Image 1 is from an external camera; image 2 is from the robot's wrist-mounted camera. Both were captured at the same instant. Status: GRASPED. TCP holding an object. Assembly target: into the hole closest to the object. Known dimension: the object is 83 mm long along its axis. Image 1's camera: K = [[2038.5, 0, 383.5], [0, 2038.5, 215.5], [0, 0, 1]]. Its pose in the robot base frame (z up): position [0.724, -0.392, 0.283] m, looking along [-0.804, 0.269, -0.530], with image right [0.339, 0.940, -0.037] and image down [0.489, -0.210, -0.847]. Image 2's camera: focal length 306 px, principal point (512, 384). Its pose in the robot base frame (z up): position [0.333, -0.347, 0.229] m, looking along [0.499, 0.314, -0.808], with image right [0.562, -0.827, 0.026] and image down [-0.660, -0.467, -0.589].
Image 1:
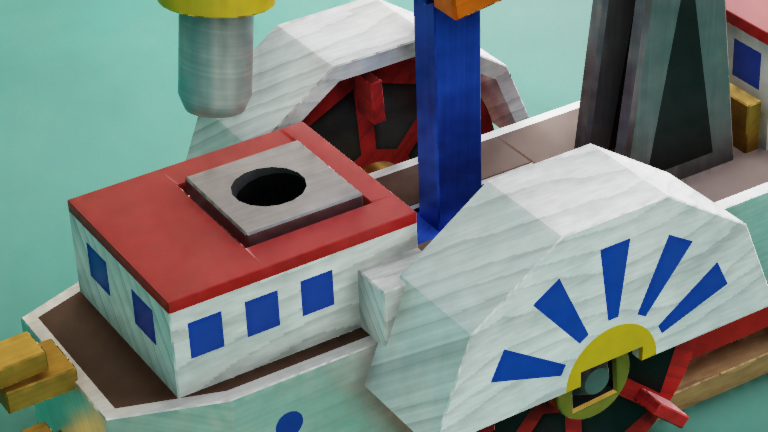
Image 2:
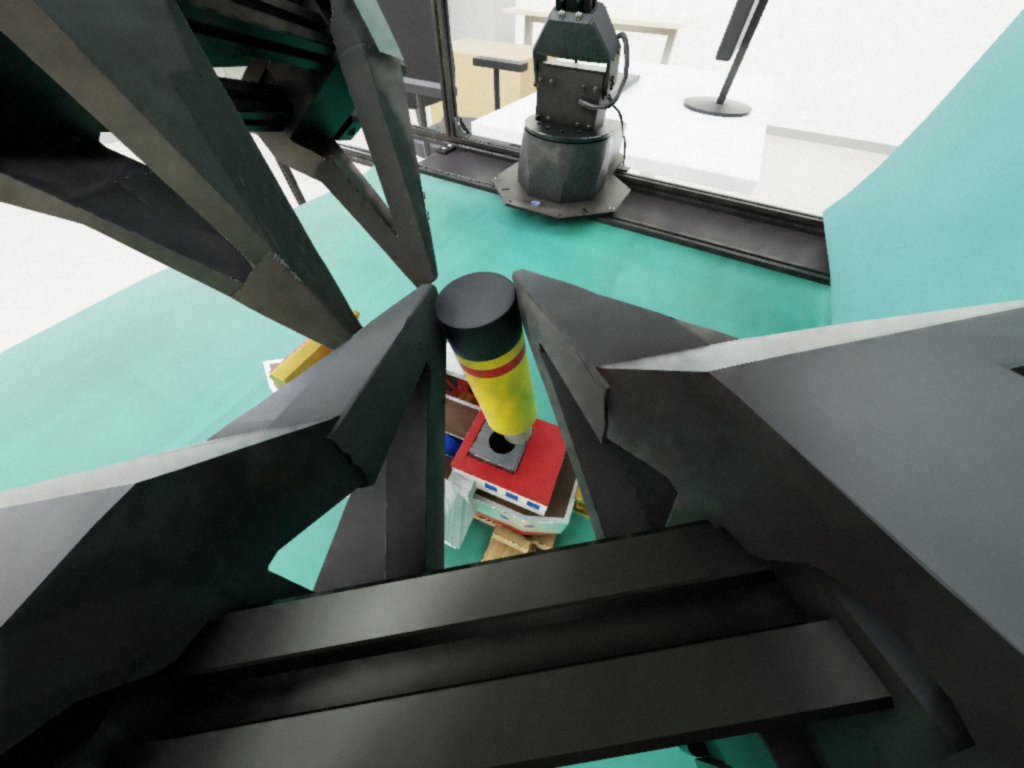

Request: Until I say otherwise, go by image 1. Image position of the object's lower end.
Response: (214, 107)
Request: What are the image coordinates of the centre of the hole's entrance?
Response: (268, 186)
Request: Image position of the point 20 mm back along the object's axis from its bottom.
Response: (216, 6)
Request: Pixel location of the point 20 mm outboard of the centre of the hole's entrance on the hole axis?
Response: (261, 97)
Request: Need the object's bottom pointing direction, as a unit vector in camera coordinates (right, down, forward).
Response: [-0.05, 0.92, 0.38]
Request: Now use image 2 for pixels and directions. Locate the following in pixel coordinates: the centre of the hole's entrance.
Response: (502, 441)
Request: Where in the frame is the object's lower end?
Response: (518, 433)
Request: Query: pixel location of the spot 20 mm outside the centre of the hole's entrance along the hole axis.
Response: (502, 423)
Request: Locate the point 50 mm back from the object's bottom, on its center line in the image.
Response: (498, 372)
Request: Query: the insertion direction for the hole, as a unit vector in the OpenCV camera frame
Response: [-0.03, 0.59, 0.81]
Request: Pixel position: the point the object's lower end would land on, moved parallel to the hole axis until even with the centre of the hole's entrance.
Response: (516, 450)
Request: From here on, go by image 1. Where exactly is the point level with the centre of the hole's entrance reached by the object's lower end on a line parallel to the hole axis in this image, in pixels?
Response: (223, 196)
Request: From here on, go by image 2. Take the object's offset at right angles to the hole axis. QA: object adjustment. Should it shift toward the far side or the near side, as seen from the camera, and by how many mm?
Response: Far side, 4.8 mm
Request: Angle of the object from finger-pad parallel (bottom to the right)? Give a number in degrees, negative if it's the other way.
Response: 2
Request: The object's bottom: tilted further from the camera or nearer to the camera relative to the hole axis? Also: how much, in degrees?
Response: further, 2°
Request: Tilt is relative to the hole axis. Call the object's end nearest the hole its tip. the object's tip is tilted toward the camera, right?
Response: no
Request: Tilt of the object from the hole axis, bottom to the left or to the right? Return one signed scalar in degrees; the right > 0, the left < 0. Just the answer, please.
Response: 10
